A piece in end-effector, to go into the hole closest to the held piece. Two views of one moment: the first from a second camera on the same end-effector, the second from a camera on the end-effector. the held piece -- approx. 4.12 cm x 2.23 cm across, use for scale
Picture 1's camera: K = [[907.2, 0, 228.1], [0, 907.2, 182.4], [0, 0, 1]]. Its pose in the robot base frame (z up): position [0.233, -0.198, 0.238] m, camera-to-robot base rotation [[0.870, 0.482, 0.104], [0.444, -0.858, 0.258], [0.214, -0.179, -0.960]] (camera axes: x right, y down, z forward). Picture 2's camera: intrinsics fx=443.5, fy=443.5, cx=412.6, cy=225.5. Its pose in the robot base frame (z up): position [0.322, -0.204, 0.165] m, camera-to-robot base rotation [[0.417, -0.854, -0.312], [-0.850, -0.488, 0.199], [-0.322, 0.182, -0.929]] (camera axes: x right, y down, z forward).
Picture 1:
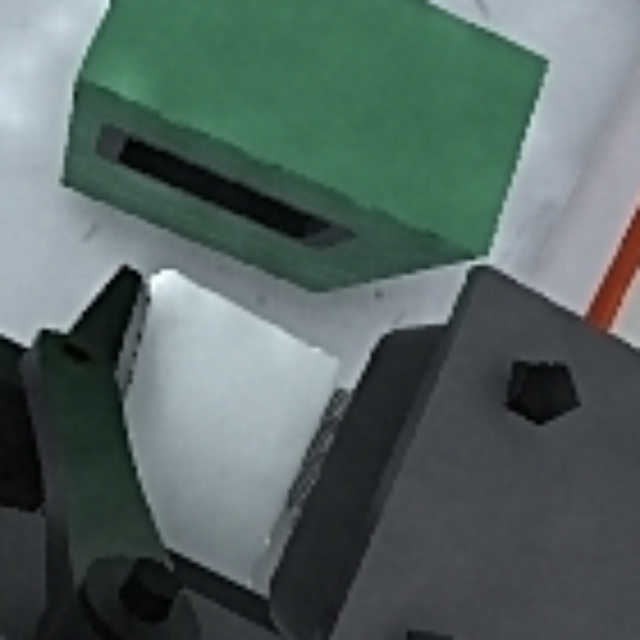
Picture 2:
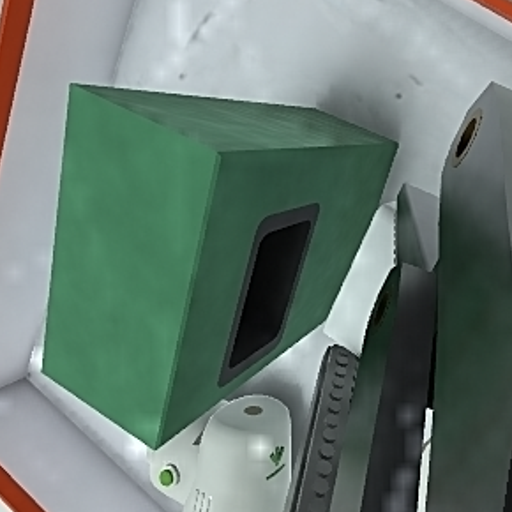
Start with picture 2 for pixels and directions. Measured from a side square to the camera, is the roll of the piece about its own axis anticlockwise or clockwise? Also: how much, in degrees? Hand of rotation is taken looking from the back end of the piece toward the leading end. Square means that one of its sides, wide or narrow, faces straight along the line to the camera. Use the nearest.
26° anticlockwise
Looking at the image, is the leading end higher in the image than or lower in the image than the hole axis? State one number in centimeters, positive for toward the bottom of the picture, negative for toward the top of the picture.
-1.94
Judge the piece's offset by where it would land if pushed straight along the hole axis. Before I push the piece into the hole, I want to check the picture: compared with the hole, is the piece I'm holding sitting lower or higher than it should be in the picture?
higher
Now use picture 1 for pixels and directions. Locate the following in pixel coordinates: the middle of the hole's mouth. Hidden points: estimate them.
(219, 192)
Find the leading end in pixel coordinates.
(245, 318)
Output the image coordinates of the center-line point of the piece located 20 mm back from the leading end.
(202, 408)
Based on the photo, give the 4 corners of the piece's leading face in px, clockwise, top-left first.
(149, 276), (167, 265), (350, 364), (313, 365)
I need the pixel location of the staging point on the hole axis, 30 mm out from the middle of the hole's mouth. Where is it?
(162, 334)
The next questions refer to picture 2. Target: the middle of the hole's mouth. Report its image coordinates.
(271, 292)
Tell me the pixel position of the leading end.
(365, 262)
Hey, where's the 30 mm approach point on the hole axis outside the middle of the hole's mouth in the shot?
(363, 342)
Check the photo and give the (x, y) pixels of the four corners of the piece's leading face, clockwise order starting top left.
(378, 203), (409, 194), (355, 307), (318, 334)
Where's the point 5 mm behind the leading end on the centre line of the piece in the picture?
(380, 271)
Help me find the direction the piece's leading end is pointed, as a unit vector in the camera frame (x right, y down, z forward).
[-0.84, -0.49, 0.22]
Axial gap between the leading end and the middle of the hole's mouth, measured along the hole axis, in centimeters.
1.98 cm
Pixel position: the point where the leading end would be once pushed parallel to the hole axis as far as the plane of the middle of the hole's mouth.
(307, 233)
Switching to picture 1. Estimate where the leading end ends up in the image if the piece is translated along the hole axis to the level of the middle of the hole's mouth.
(279, 231)
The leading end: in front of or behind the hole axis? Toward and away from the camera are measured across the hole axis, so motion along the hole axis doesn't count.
Behind
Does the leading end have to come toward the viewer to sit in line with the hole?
Yes
